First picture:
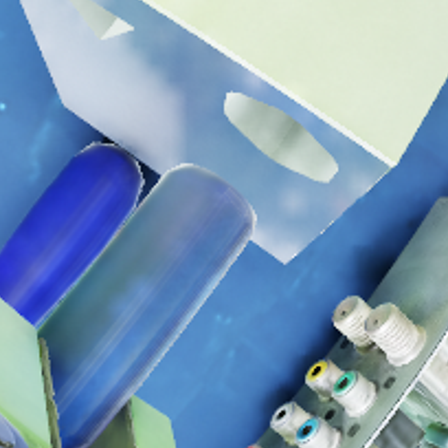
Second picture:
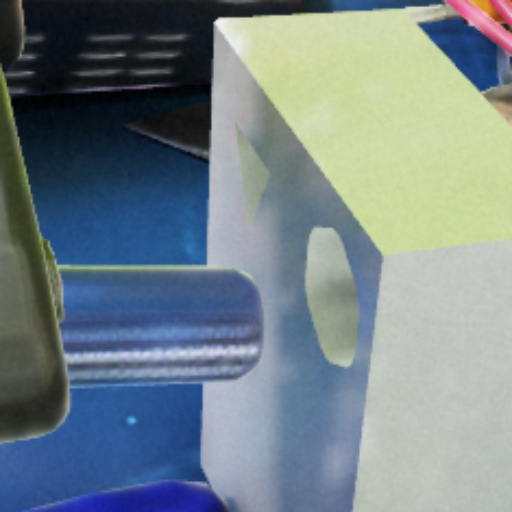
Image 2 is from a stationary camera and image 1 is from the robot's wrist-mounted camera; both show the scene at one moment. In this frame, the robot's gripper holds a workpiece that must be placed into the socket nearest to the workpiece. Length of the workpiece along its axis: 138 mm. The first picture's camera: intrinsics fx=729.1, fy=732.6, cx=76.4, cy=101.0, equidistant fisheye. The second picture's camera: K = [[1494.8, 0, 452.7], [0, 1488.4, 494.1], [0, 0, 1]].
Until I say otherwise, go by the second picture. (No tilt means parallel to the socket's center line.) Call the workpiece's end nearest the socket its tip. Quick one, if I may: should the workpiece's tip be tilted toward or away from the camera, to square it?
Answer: Toward
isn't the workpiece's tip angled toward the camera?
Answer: no
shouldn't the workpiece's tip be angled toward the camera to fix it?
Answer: yes
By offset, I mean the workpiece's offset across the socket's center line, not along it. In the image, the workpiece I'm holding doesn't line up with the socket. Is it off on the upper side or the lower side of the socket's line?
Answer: lower
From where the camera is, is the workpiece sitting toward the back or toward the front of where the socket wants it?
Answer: back
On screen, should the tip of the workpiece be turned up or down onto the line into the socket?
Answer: up
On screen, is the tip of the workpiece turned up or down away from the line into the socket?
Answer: down
